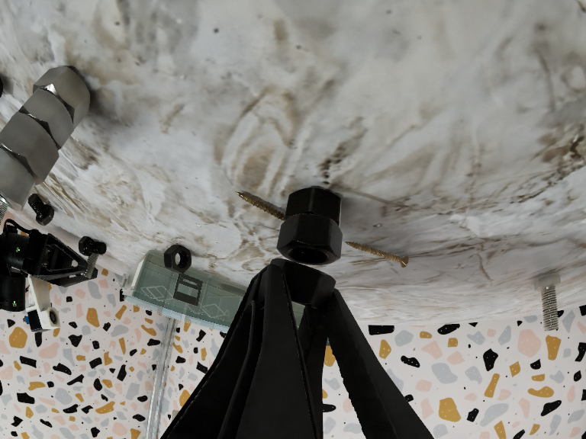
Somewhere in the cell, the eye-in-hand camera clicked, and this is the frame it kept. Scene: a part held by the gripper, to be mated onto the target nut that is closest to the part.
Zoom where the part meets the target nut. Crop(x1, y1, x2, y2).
crop(240, 220, 360, 340)
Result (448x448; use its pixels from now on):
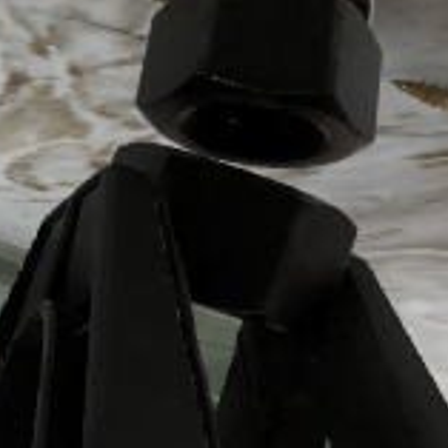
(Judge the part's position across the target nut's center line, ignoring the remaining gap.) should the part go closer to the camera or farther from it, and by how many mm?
farther from the camera, 1.6 mm
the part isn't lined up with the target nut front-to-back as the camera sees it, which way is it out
forward, toward the camera
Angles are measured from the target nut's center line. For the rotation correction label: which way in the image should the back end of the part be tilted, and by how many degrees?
Right, 11°
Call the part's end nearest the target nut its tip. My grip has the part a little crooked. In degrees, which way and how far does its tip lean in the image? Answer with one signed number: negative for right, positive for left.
-11°
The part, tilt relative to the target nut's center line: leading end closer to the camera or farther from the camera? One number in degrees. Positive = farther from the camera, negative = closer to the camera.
-12
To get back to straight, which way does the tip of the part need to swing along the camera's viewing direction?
Away from the camera
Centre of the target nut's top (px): (253, 135)
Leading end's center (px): (241, 178)
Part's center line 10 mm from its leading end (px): (204, 279)
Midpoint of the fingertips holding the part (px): (207, 248)
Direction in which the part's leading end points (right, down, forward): [0.34, -0.91, 0.25]
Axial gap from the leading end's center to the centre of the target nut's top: 0.50 cm
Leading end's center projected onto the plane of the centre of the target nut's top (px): (248, 128)
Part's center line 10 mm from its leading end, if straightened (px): (224, 282)
